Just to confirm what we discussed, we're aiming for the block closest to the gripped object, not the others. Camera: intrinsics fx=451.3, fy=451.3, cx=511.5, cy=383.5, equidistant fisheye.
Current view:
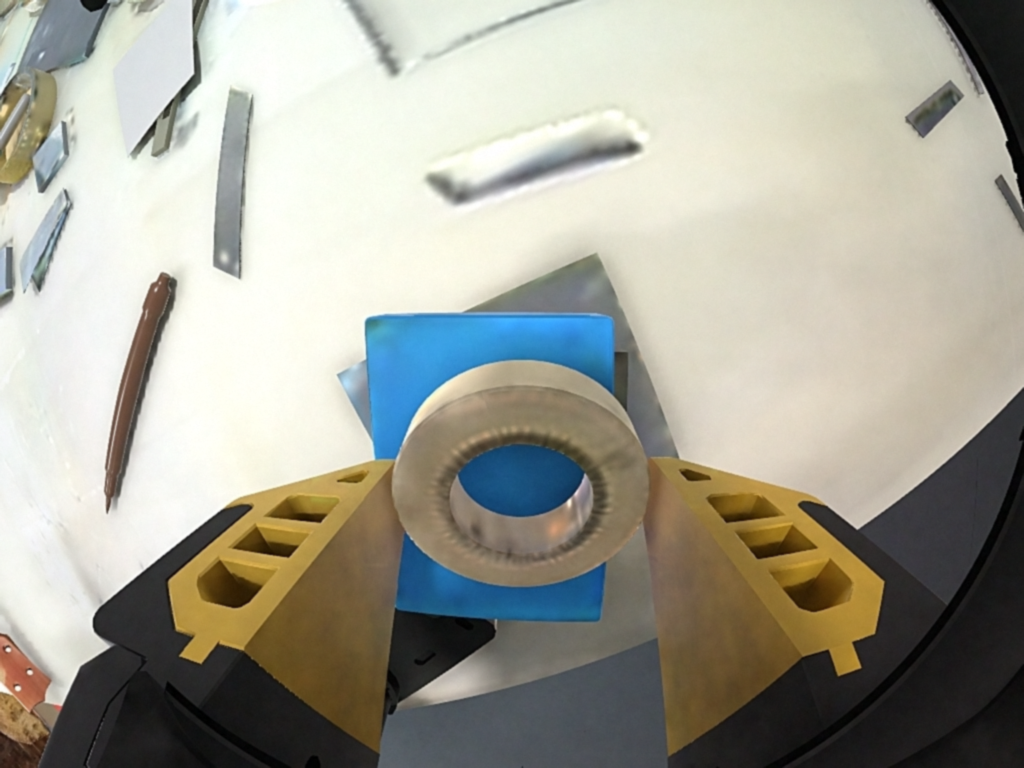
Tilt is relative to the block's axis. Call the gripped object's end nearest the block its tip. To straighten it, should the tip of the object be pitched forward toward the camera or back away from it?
The tip should be pitched back away from the camera.
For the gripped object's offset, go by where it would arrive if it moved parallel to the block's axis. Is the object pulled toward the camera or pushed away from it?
pulled
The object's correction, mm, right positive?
-6 mm
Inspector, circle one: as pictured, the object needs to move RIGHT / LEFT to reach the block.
Left
